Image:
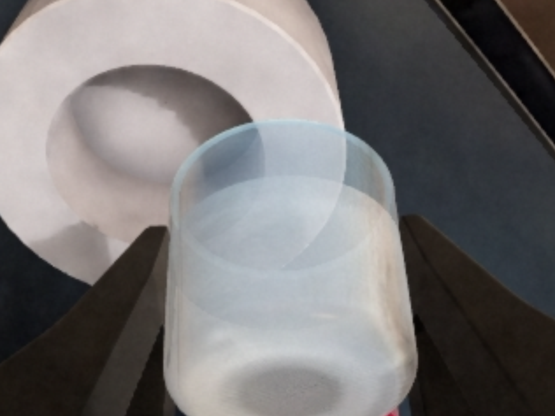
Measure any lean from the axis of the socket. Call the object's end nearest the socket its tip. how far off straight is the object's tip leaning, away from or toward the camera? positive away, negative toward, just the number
-7.5°
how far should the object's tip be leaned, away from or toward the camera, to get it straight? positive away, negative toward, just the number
+7.5°
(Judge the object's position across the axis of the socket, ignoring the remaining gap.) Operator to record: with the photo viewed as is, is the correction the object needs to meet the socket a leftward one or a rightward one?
Leftward
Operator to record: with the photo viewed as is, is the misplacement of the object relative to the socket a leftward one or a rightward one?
Rightward
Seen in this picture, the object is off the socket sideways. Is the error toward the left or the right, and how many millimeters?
Toward the right, 22 mm
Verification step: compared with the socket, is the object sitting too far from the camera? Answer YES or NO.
NO
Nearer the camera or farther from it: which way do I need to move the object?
Farther from it.
